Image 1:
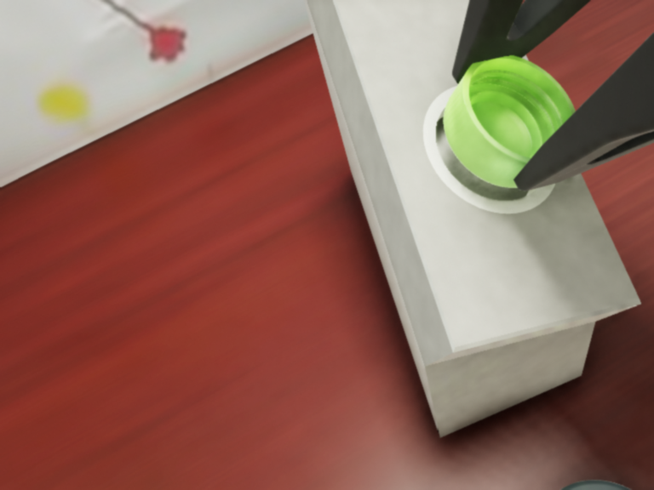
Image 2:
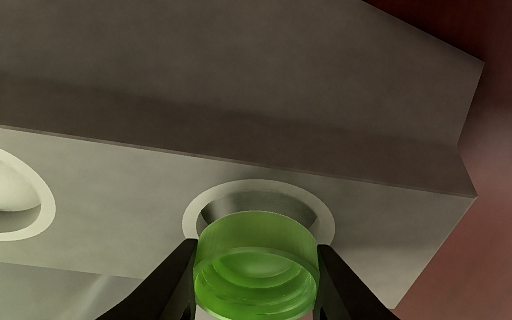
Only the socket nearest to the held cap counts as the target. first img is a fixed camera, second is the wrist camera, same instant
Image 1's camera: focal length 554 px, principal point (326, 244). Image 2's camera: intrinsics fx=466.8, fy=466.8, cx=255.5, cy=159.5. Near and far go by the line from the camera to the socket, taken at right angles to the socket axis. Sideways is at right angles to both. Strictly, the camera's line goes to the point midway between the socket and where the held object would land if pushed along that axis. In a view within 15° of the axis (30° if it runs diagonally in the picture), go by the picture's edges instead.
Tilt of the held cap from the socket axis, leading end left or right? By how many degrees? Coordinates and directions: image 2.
0°

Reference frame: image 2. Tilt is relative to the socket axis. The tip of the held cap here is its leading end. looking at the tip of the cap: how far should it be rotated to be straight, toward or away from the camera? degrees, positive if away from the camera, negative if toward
-4°

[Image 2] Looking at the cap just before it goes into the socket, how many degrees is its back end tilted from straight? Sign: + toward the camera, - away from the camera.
+4°

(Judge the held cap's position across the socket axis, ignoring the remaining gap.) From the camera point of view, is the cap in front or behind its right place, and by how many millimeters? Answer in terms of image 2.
Behind, 1.7 mm

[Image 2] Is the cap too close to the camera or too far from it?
Too far
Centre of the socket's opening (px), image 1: (491, 145)
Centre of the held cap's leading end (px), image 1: (494, 137)
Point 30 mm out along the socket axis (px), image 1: (556, 70)
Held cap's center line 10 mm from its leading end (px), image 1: (516, 113)
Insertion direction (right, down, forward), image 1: [-0.19, 0.37, 0.91]
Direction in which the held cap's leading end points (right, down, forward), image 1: [-0.25, 0.39, 0.88]
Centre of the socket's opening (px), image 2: (258, 230)
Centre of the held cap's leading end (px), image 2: (257, 248)
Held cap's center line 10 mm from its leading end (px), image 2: (256, 281)
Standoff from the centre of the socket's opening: 4.4 mm
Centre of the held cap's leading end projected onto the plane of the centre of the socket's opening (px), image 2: (257, 235)
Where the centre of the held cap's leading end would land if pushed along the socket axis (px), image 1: (486, 146)

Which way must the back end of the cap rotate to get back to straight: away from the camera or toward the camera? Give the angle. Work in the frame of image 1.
Toward the camera, 4°
